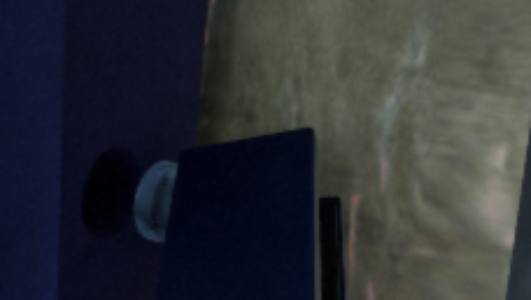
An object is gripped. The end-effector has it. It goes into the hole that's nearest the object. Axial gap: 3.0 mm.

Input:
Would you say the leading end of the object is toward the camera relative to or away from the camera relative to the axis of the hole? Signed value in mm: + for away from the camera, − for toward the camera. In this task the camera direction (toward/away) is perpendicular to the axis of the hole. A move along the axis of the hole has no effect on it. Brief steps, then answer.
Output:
Leading end at (158, 200), hole at (112, 193)
Gap along the axis ≈ 3.0 mm
Pushed straight in, it lands at (146, 197)
Its miss has a component of 33.8 px away from the camera
Scale that way ≈ 2.63 px/mm
Offset = 33.8 / 2.63 = 12.9 mm
Answer: +12.9

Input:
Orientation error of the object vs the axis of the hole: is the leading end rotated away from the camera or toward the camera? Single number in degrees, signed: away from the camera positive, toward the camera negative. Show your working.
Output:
If it were straight, the object would be seen about 60° from end-on
It's seen about 55° from end-on
Its tail end leans 60 - 55 = 5° toward the camera, so its leading end points away from the camera
Answer: +5
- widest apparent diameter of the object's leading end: 80 px
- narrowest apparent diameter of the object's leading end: 46 px
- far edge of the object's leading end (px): (179, 205)
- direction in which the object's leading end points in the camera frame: [-0.88, -0.18, 0.44]
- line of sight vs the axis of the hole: 56°
